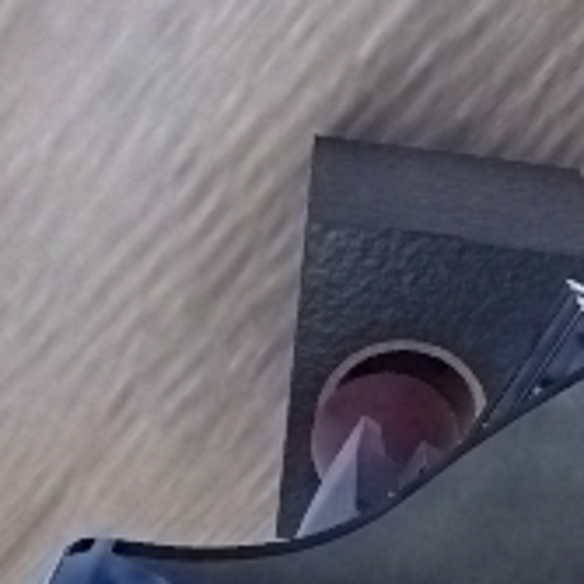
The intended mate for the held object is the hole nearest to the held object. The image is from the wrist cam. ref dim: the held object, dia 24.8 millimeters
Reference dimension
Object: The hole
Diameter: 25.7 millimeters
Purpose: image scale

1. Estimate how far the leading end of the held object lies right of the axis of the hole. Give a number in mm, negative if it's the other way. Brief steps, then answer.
Leading end at (386, 442), hole at (402, 419)
Gap along the axis ≈ 4.4 mm
Pushed straight in, it lands at (385, 430)
Its miss has a component of 17.6 px left
Scale that way ≈ 5.88 px/mm
Offset = 17.6 / 5.88 = 3.0 mm
Answer: -3.0

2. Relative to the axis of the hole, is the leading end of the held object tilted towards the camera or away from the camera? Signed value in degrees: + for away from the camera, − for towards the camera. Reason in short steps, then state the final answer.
Leading end at (386, 442)
10 mm back along its center line: (387, 463)
If it were straight, that would be at (387, 471)
The difference has a component of 7.6 px towards the camera
At about 5.43 px/mm, that's 7.6 / 5.43 = 1.4 mm
Its back end leans asin(1.4 / 10) = 8° that way, so its leading end points away from the camera
Answer: 8

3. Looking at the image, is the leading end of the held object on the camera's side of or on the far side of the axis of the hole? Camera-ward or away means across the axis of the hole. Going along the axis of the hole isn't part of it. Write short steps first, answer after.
Leading end at (386, 442), hole at (402, 419)
Gap along the axis ≈ 4.4 mm
Pushed straight in, it lands at (385, 430)
Its miss has a component of 10.7 px away from the camera
Scale that way ≈ 5.23 px/mm
Offset = 10.7 / 5.23 = 2.0 mm
Answer: Far side

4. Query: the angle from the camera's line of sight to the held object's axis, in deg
19°

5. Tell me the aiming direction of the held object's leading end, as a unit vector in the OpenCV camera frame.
[-0.11, -0.33, 0.94]
